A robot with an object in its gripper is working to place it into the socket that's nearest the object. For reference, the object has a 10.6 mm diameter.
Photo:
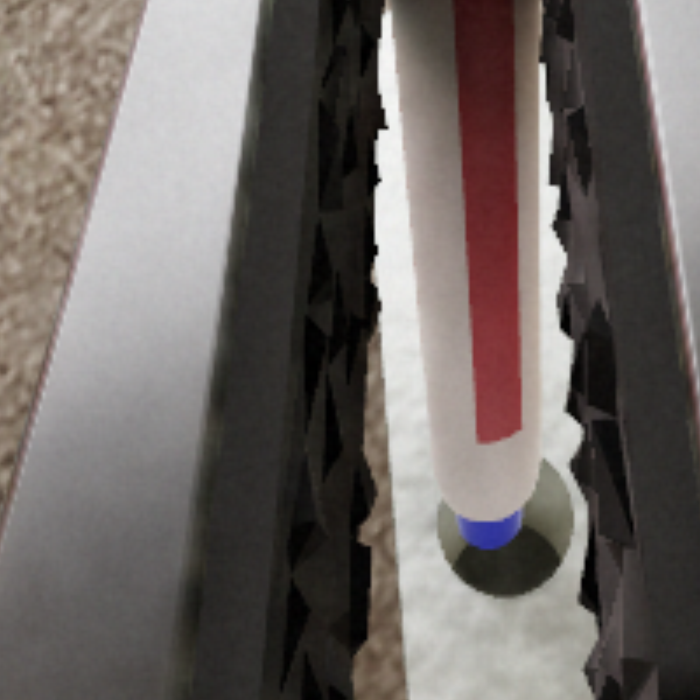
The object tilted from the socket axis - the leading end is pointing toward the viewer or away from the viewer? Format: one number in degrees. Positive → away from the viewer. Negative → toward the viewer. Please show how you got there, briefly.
If it were straight, the object would be seen about 16° from end-on
It's seen about 29° from end-on
Its back end leans 29 - 16 = 13° away from the viewer, so its leading end points toward the viewer
Final answer: -13

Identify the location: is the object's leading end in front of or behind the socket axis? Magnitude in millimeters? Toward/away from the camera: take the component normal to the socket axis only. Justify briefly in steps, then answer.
Leading end at [490, 520], socket at [505, 518]
Gap along the axis ≈ 1.1 mm
Pushed straight in, it lands at [490, 523]
Its miss has a component of 3.3 px toward the viewer
Scale that way ≈ 10.78 px/mm
Offset = 3.3 / 10.78 = 0.3 mm
Final answer: In front, 0.3 mm
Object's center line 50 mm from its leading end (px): [473, 164]
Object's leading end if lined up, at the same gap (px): [505, 515]
